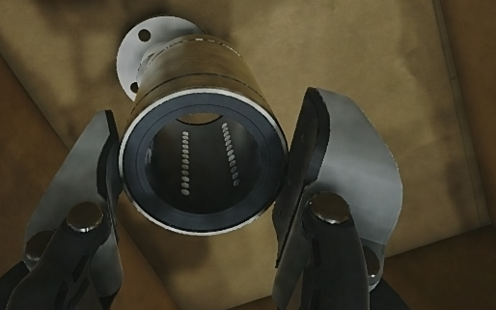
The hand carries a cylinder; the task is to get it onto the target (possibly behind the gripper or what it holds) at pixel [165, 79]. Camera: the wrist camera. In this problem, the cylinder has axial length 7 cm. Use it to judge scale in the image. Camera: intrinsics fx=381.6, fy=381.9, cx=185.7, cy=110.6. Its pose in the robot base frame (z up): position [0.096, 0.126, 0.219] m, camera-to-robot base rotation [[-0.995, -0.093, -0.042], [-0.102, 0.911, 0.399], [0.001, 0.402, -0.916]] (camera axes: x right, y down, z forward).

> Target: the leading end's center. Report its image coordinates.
[197, 88]
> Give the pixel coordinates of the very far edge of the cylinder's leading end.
[194, 137]
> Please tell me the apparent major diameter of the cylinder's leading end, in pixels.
110 px
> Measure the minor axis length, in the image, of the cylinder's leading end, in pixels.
103 px
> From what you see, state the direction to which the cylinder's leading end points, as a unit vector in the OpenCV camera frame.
[0.00, -0.39, 0.92]
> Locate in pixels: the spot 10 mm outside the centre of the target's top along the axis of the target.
[164, 86]
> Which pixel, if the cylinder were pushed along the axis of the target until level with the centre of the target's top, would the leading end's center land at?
[196, 81]
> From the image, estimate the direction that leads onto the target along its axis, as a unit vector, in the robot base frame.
[0.00, 0.00, -1.00]
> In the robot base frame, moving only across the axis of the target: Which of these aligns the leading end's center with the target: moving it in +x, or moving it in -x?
+x
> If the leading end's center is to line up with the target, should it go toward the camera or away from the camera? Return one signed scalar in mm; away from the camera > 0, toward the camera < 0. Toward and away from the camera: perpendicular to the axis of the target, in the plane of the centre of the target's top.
-0.3
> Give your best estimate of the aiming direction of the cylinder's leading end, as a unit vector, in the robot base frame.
[0.00, 0.01, -1.00]
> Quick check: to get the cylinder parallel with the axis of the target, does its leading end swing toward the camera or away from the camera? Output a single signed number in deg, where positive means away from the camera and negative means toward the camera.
-1
